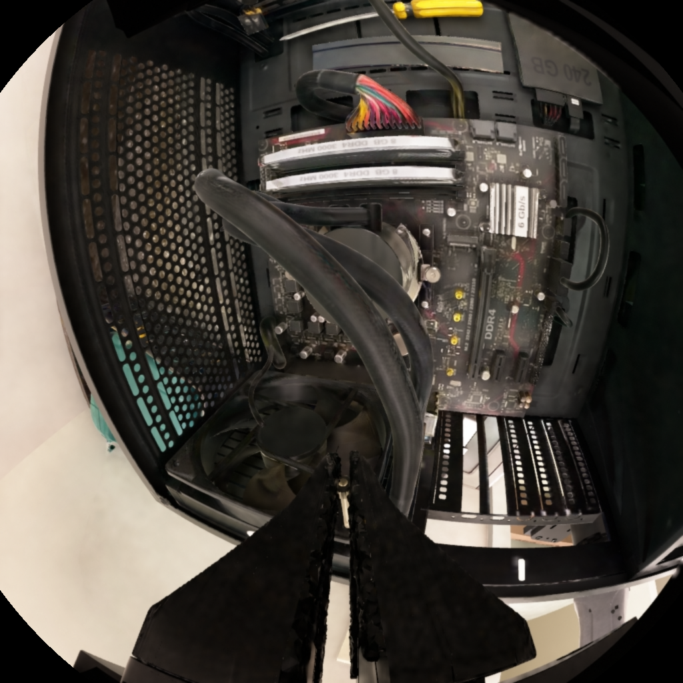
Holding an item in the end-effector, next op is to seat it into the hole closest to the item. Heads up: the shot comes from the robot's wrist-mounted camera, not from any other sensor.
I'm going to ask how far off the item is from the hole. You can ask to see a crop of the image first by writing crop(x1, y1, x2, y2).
crop(290, 450, 390, 550)
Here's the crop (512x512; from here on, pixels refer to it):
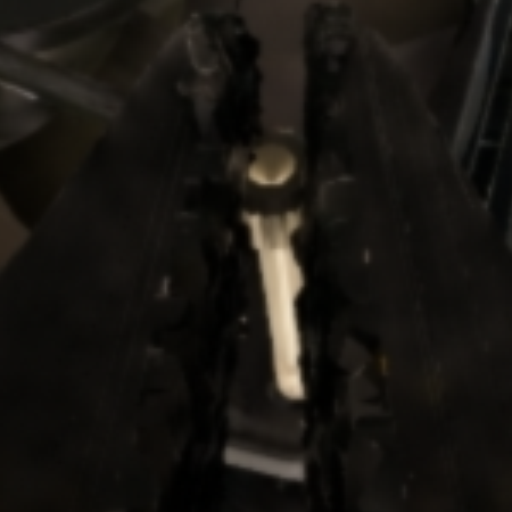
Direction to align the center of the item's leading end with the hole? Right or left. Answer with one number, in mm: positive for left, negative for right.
0.5
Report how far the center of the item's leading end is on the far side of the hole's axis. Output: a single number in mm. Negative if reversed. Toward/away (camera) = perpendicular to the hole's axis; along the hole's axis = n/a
-0.5
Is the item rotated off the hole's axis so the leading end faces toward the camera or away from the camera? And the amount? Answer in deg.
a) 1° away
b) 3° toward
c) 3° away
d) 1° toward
c
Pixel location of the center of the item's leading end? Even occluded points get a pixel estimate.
x=298, y=383
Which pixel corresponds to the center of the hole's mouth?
x=293, y=389
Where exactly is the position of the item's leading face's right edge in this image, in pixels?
x=318, y=381
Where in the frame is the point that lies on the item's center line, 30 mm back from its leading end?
x=275, y=209
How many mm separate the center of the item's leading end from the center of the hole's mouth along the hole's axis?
2.0 mm
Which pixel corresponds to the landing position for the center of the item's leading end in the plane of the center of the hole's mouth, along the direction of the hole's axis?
x=299, y=394
